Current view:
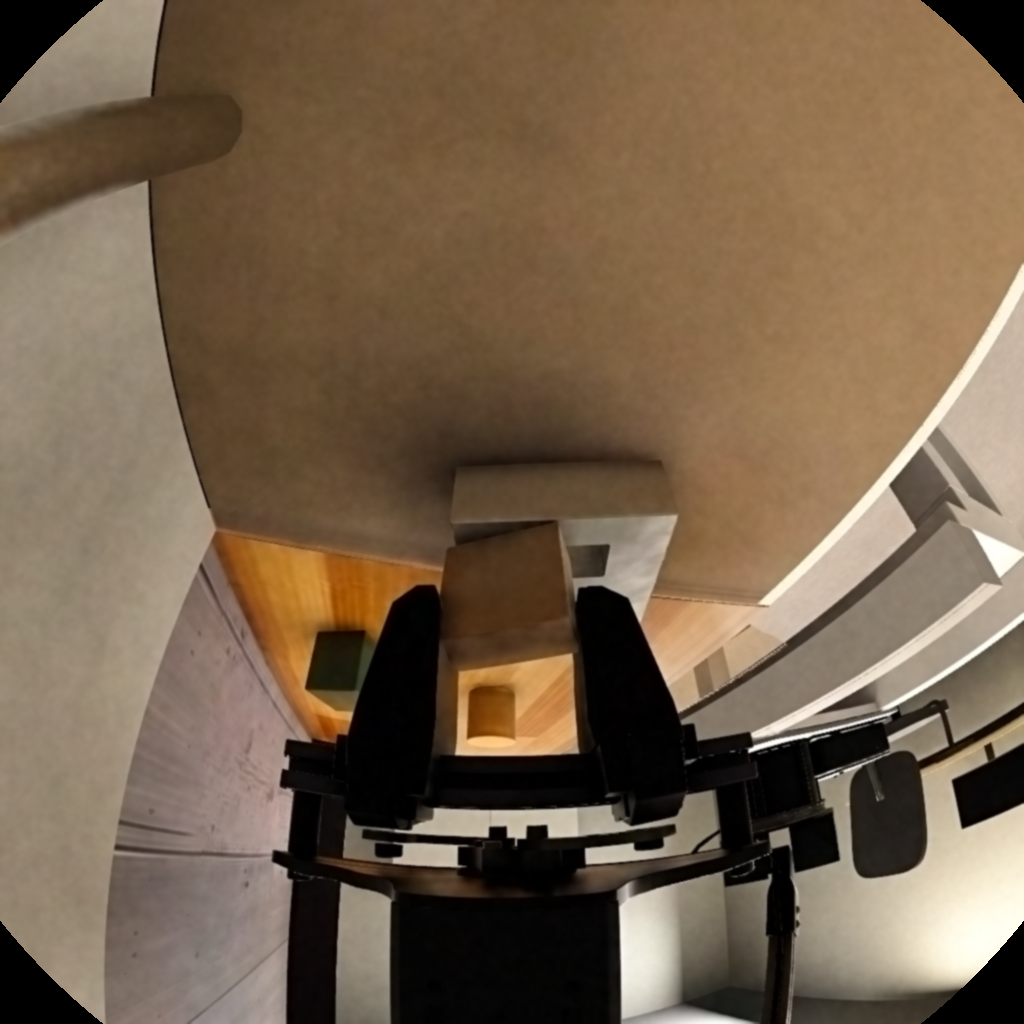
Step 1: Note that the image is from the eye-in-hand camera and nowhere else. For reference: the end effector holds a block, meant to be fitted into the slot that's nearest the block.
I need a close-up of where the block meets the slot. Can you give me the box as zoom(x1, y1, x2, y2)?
zoom(330, 390, 740, 800)
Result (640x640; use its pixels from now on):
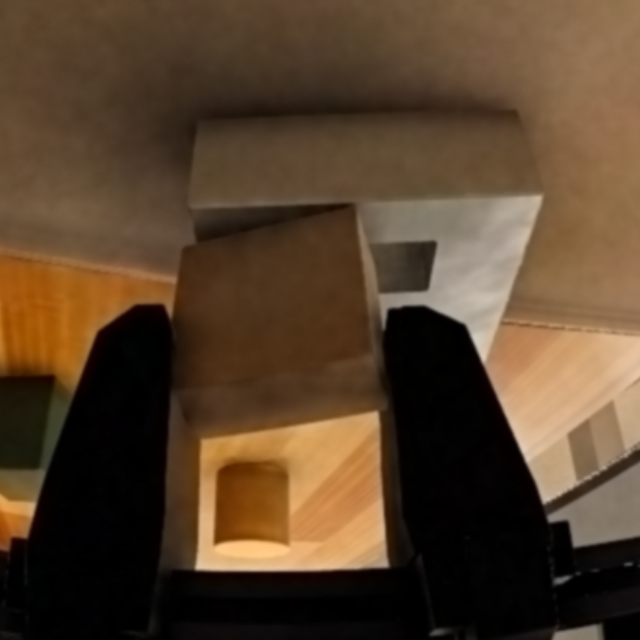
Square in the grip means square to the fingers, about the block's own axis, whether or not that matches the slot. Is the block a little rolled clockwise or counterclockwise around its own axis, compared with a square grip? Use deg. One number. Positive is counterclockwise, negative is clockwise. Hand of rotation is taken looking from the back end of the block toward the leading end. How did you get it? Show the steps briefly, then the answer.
Across its leading end, its midline runs from (196, 273) to (365, 235)
Square in the fingers, that would run from (190, 258) to (368, 251)
So it's rolled about 15° counterclockwise
Answer: 15
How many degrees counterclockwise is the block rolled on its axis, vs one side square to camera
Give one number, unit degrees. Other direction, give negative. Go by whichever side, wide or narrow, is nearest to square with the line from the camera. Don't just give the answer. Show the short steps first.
Across its leading end, its midline runs from (196, 273) to (365, 235)
Square to the camera, that would run from (190, 254) to (367, 255)
So it's rolled about 18° counterclockwise
Answer: 18
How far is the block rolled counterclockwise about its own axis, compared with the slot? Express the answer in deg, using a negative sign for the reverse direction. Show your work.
Across its leading end, its midline runs from (196, 273) to (365, 235)
Matched to the slot, that would run from (190, 257) to (368, 251)
So it's rolled about 15° counterclockwise
Answer: 15
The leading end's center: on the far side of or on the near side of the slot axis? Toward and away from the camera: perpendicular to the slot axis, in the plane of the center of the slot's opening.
Near side
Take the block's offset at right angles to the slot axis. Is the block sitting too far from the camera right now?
No
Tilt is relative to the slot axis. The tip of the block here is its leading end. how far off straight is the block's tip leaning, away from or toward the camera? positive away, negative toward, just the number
+7°
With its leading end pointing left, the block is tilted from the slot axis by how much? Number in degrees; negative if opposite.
0
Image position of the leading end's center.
(279, 255)
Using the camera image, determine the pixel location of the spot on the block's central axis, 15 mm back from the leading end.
(278, 325)
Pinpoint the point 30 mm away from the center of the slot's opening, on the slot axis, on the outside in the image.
(358, 428)
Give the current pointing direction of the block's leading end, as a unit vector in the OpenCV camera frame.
[0.00, -0.64, 0.77]
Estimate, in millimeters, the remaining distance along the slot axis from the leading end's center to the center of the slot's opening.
1.8 mm
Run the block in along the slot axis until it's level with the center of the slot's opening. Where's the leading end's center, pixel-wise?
(279, 246)
